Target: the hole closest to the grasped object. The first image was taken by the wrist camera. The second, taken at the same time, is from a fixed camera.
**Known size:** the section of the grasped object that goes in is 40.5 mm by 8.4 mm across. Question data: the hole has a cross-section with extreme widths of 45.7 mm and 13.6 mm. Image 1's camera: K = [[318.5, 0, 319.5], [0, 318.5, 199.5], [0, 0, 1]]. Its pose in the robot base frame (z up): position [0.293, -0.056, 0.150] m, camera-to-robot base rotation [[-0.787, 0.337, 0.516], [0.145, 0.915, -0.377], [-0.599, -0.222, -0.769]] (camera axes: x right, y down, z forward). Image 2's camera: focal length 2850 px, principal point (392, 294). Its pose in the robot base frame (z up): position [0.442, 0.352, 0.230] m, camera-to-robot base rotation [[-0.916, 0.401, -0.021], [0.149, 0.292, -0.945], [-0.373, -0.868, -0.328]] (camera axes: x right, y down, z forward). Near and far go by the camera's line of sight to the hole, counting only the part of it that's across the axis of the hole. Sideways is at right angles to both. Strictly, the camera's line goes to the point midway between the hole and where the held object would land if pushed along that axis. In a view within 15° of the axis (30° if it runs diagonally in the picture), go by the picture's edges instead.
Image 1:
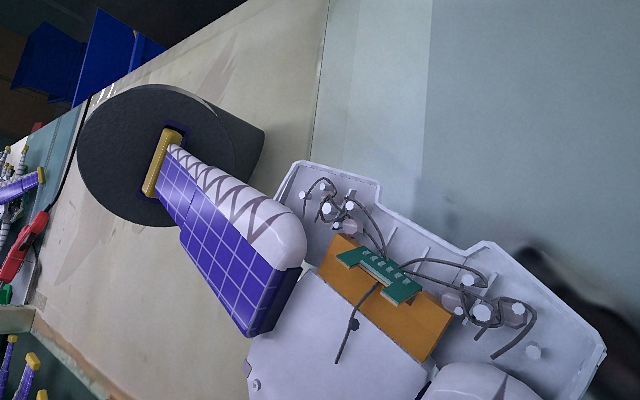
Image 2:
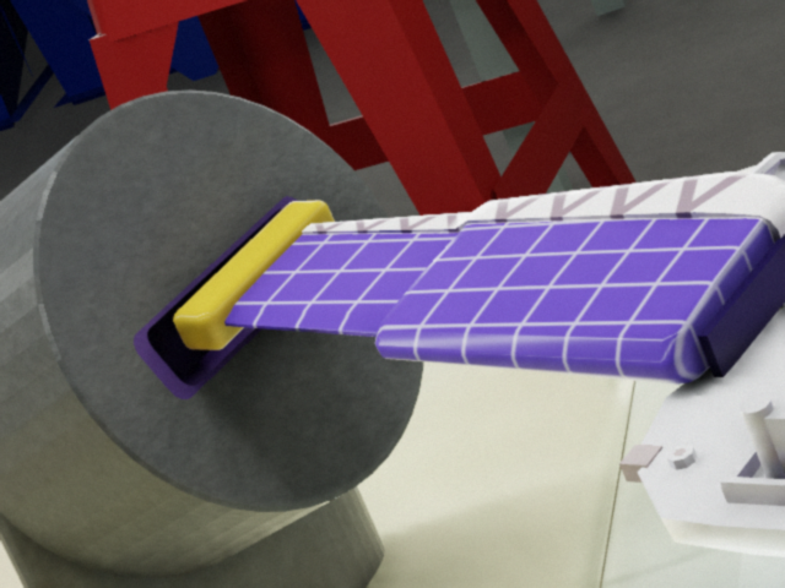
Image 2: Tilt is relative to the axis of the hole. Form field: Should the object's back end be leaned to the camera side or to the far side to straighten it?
The back end should be leaned 3° to the camera side.
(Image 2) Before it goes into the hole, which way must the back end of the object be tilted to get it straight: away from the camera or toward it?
The back end must be tilted 3° toward the camera.
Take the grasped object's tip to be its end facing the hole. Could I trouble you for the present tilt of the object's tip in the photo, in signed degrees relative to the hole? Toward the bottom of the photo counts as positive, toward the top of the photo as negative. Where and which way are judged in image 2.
-24°
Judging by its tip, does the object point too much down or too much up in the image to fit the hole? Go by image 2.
up
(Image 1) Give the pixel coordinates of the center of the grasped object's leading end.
(158, 160)
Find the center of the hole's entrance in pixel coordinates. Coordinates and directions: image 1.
(163, 163)
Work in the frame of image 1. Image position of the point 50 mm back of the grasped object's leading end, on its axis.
(197, 199)
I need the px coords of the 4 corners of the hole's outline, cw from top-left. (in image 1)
(165, 123), (189, 133), (162, 200), (138, 193)
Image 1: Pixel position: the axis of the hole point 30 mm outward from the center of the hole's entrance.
(161, 178)
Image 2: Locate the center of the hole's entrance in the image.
(238, 295)
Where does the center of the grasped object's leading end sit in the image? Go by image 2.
(237, 273)
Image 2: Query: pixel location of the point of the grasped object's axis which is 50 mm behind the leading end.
(441, 272)
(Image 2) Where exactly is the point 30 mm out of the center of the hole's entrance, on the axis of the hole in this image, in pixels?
(320, 238)
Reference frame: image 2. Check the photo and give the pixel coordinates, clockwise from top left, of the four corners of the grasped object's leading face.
(166, 316), (289, 197), (305, 233), (184, 352)
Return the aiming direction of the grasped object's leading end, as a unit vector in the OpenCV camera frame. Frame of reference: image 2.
[-0.76, 0.00, 0.65]
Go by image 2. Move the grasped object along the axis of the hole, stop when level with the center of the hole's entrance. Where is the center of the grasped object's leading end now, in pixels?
(231, 278)
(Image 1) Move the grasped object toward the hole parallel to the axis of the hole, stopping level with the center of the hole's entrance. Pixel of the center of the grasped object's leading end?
(158, 159)
